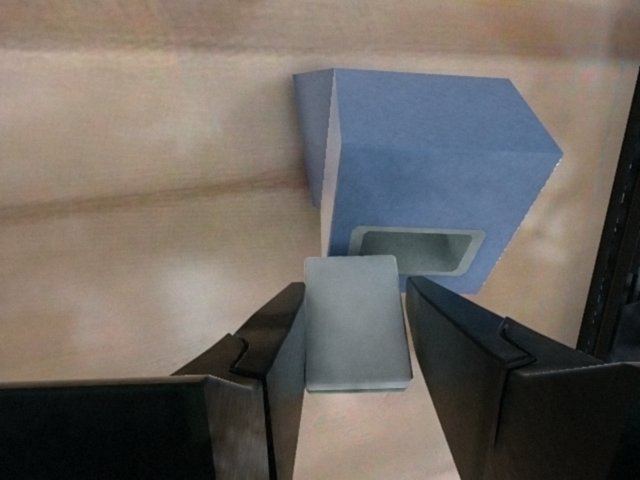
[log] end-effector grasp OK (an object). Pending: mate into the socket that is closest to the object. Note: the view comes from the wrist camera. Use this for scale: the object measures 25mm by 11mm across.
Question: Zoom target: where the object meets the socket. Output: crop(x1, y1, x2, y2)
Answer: crop(130, 80, 520, 470)
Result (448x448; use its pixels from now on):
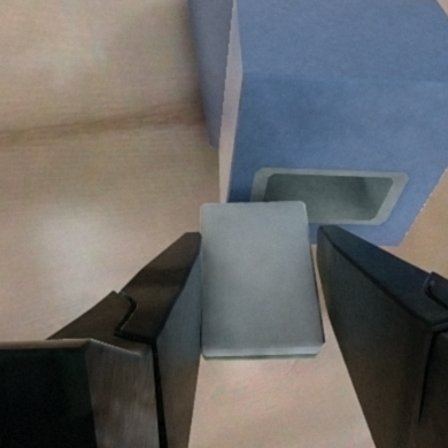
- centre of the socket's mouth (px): [324, 198]
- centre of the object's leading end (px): [251, 212]
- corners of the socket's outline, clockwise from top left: [269, 173], [395, 177], [373, 220], [259, 217]
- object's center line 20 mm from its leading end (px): [257, 289]
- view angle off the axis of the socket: 51°
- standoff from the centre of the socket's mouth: 3 mm
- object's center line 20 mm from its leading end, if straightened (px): [257, 283]
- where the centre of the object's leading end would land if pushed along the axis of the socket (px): [250, 203]
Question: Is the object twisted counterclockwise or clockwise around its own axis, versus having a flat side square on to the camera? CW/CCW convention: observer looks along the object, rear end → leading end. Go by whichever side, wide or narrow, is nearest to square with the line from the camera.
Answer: clockwise
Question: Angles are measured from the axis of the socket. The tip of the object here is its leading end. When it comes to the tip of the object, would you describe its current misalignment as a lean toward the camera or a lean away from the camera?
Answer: Toward
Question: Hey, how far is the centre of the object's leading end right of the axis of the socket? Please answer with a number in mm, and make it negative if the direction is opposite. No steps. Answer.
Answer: -18
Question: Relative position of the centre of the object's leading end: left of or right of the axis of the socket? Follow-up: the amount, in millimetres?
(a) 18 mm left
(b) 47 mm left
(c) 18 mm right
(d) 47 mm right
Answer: a
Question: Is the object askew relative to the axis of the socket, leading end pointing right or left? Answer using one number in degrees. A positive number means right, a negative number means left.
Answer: 2
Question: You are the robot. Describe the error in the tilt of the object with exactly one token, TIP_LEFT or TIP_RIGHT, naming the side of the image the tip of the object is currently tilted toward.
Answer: TIP_RIGHT
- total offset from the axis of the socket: 18 mm
